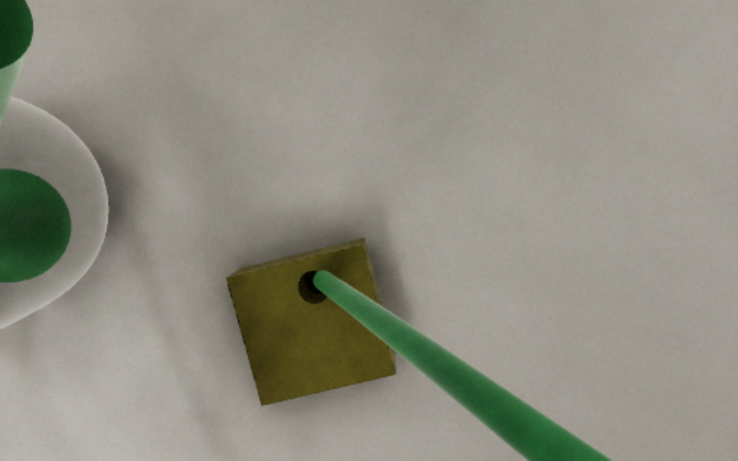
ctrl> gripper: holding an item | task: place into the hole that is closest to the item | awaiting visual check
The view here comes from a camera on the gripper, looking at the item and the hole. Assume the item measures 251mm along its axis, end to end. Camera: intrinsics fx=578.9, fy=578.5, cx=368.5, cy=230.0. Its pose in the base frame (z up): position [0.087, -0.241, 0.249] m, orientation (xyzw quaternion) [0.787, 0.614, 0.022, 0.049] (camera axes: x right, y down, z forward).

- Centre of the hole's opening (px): (313,287)
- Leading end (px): (322,280)
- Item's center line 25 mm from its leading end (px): (340,293)
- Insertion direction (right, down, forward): [0.03, -0.10, 0.99]
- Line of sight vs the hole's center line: 13 degrees
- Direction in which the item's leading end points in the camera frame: [-0.33, -0.11, 0.94]
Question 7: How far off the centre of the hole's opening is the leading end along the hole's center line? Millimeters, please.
Can't tell exactly from nearly end-on: probably 0 to 9 mm. A look from the side would help.
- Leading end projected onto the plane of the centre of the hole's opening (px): (323,278)
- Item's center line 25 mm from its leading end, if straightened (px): (315,293)
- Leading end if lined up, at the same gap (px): (312,289)
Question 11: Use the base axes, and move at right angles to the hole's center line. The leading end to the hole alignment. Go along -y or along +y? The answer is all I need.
-y
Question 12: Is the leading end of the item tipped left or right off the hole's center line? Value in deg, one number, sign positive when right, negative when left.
-20
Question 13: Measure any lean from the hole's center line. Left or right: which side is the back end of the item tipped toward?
Right
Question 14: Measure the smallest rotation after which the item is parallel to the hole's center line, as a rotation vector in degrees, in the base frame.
[20, -6, 0]
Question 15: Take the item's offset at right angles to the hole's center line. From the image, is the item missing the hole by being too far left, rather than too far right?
No
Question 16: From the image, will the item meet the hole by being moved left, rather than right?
Yes
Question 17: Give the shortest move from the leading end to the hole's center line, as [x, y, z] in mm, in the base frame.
[2.5, -4.6, 0.0]
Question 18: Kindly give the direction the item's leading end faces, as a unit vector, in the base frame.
[-0.09, -0.34, -0.94]
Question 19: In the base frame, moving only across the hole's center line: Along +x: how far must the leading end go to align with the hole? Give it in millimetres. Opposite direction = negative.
2.5
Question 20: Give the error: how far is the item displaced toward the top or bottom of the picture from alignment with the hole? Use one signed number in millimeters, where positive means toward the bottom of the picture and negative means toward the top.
-3.5 mm
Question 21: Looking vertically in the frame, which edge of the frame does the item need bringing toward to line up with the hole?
The bottom edge
